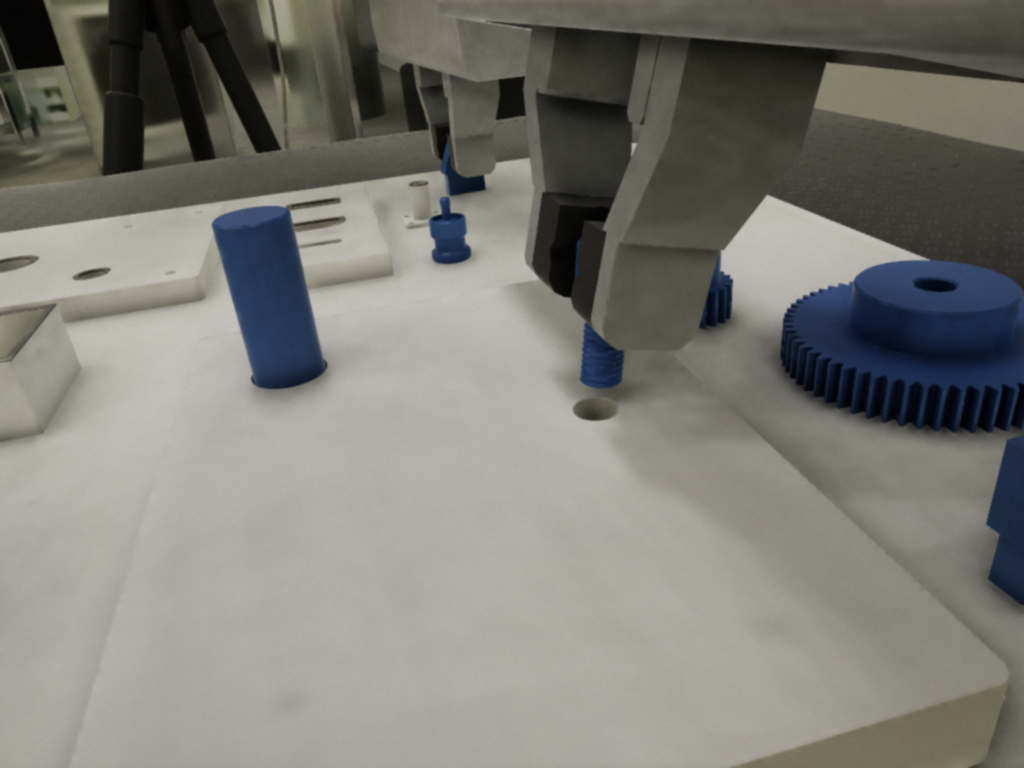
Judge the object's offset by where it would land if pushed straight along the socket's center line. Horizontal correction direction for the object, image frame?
left
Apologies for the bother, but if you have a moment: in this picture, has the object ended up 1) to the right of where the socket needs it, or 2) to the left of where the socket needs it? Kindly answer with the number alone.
1
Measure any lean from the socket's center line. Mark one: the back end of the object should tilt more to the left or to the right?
left
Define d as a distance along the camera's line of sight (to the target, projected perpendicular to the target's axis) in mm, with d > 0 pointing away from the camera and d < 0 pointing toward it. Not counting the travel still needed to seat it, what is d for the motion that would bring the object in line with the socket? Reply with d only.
-5.0
